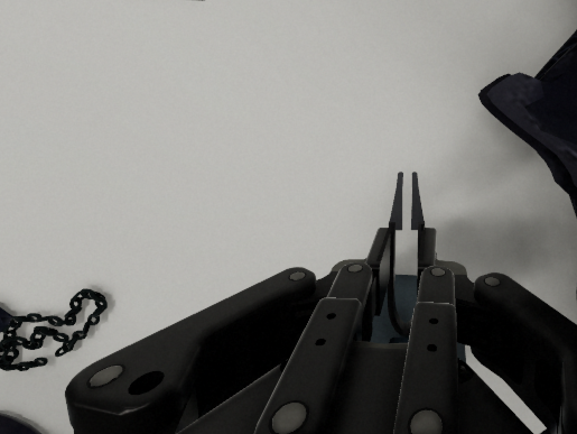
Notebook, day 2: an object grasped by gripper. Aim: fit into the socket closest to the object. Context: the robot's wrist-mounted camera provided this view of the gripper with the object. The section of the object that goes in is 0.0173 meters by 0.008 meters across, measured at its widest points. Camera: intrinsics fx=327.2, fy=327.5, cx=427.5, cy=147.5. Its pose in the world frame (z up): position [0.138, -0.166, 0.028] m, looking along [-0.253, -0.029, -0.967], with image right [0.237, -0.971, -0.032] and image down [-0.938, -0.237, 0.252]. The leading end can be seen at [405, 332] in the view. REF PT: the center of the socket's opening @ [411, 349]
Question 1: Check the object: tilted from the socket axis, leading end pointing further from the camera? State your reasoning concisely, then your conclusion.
Leading end at [405, 332]
50 mm back along its center line: [406, 228]
If it were straight, that would be at [406, 239]
The difference has a component of 13.5 px further from the camera
At about 1.1 px/mm, that's 13.5 / 1.1 = 12.3 mm
Its back end leans asin(12.3 / 50) = 14° that way, so its leading end points nearer to the camera
Answer: no
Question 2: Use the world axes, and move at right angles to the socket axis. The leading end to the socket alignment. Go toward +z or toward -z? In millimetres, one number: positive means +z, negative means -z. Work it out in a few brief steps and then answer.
Move to the right ≈ 3.3 mm, along [0.20, -0.98, -0.07]
Move further from the camera ≈ -7.5 mm, along [-0.01, 0.07, -1.00]
z: 3.3 × -0.07 + -7.5 × -1.0 = 7.3 mm
Answer: 7.3
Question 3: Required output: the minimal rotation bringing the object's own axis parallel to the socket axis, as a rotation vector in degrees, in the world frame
[3, -14, -1]
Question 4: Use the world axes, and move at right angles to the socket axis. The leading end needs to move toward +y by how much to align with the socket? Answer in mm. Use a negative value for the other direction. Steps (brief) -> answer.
Move to the right ≈ 3.3 mm, along [0.20, -0.98, -0.07]
Move further from the camera ≈ -7.5 mm, along [-0.01, 0.07, -1.00]
y: 3.3 × -0.98 + -7.5 × 0.07 = -3.8 mm
Answer: -3.8
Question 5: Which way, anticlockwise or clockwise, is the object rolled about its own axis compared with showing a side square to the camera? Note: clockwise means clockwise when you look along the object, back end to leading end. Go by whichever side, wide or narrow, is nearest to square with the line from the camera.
clockwise
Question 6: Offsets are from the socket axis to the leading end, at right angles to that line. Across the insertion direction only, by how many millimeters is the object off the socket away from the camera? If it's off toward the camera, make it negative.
+7.5 mm
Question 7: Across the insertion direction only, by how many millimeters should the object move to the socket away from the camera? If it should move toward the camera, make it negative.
-7.5 mm
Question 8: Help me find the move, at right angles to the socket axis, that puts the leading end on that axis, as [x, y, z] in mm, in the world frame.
[0.8, -3.8, 7.3]
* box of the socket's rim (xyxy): [385, 336, 436, 364]
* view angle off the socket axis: 44 deg
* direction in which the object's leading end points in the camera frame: [-0.02, 1.00, 0.01]
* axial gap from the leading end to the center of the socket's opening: 2.6 mm
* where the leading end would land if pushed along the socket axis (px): [405, 336]
